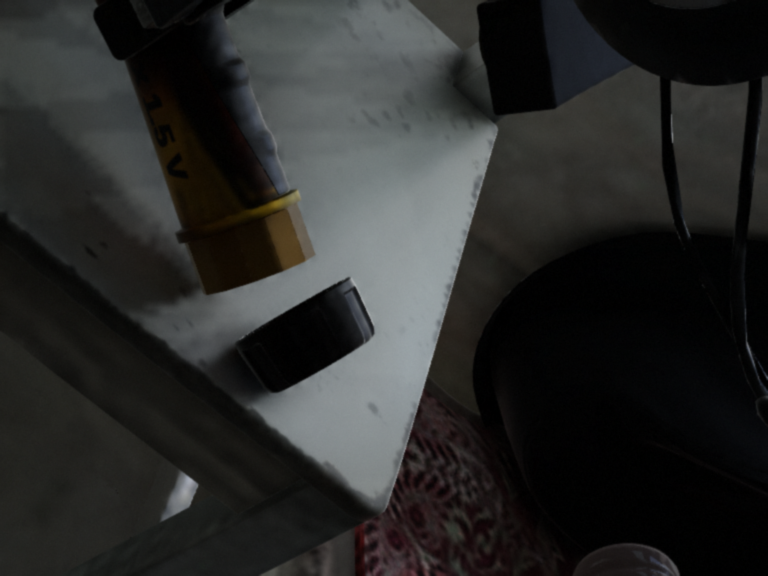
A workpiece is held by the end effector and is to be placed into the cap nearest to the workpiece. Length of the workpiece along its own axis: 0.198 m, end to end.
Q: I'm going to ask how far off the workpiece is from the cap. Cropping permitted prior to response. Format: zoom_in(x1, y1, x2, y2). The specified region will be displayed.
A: zoom_in(0, 0, 450, 450)
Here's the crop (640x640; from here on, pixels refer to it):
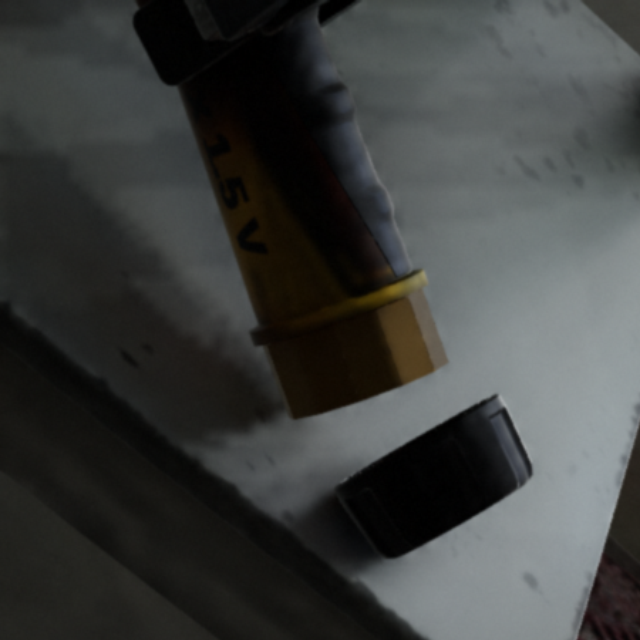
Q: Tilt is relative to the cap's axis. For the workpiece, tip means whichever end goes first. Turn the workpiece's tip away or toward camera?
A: toward
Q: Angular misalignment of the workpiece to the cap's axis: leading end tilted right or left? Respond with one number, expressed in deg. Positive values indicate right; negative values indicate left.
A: -10
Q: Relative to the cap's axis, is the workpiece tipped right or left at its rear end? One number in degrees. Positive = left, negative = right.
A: -10
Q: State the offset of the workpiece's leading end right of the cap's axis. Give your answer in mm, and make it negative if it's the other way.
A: -4.3
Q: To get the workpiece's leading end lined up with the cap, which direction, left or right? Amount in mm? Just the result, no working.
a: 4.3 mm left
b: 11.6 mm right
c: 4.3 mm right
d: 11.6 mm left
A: c
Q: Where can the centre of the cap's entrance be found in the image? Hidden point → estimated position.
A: [415, 440]
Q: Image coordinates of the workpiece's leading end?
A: [368, 390]
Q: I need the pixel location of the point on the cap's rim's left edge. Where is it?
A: [339, 483]
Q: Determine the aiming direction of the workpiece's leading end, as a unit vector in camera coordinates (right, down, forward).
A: [0.33, 0.93, 0.12]
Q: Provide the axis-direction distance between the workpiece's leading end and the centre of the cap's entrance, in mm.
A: 18.2
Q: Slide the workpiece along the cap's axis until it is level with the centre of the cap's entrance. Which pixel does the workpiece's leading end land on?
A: [402, 448]
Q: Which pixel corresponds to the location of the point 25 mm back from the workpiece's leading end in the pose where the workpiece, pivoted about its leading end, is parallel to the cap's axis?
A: [322, 310]
